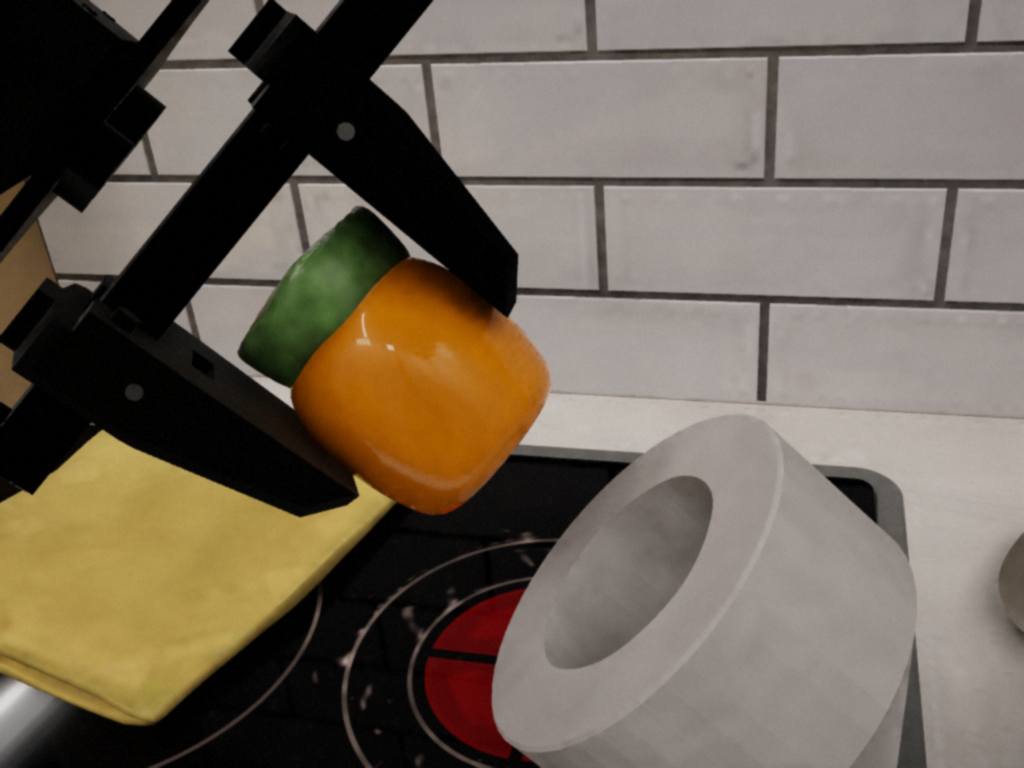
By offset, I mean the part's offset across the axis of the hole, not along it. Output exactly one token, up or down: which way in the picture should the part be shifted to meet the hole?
down

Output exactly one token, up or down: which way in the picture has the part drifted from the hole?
up

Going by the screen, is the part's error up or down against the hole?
The error is up on the screen.

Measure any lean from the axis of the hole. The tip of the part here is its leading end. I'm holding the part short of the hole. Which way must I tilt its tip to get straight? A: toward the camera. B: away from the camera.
B

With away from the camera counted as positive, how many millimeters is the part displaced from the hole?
10 mm

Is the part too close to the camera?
No.

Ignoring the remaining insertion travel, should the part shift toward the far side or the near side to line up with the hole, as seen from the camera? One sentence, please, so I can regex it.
It should shift toward the near side.
